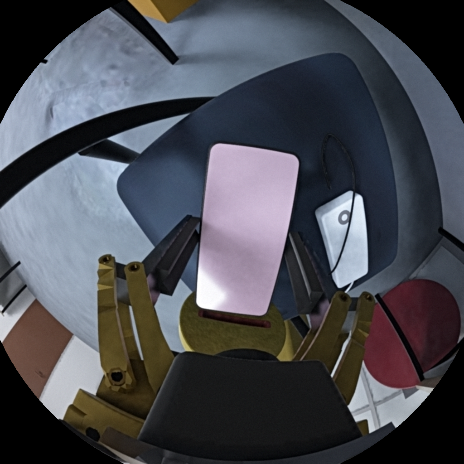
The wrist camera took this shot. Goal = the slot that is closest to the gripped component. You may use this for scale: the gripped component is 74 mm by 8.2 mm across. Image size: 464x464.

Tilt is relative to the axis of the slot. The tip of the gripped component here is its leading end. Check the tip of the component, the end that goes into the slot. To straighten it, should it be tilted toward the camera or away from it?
Away from it
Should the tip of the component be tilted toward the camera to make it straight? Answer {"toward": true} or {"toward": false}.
{"toward": false}
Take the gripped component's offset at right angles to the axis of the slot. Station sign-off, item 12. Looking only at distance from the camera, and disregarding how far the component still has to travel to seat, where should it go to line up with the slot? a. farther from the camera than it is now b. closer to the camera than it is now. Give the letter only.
a
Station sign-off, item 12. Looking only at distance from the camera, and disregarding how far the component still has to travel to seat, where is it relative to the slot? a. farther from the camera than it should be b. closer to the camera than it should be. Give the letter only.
b
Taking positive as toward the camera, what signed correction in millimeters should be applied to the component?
-7.8 mm
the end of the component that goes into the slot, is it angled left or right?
right
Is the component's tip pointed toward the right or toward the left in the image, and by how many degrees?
Toward the right, 10°
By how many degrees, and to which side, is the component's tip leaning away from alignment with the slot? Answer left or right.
10 degrees, right
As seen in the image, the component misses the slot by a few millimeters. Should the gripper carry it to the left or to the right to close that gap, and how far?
To the right, 8.4 mm
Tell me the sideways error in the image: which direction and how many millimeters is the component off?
Left, 8.4 mm
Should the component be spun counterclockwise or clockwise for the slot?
Counterclockwise
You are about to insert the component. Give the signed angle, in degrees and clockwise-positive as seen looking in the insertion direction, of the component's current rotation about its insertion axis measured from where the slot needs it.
+3°
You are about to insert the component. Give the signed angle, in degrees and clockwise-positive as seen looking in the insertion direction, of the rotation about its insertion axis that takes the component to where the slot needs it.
-3°
